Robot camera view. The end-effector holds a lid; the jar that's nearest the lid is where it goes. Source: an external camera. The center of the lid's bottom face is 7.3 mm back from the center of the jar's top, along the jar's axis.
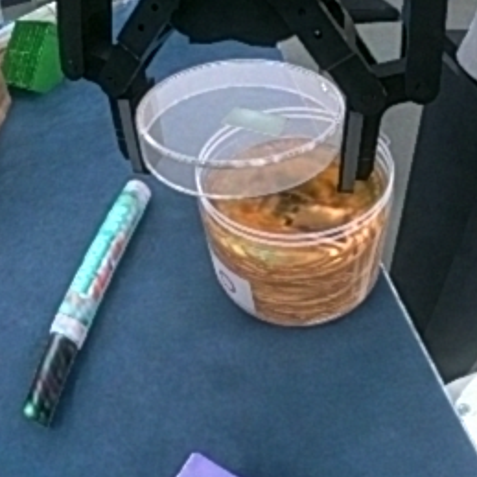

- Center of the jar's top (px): (294, 160)
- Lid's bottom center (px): (241, 131)
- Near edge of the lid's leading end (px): (240, 200)
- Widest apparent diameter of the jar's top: 200 px
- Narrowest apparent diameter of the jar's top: 129 px
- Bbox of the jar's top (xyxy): [195, 107, 395, 236]
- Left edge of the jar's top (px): (194, 167)
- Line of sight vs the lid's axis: 57 degrees
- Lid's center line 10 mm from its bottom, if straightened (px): (239, 111)
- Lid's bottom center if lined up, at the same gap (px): (294, 145)
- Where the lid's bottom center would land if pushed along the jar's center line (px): (242, 146)
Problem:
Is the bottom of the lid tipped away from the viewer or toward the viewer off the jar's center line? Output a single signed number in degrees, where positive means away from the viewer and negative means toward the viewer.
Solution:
-2
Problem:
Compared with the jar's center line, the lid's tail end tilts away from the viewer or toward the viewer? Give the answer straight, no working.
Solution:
Away
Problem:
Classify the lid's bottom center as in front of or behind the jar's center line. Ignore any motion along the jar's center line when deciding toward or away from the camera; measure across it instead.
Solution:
Behind
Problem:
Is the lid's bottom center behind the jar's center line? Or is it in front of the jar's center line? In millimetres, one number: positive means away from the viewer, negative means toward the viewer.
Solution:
11.7
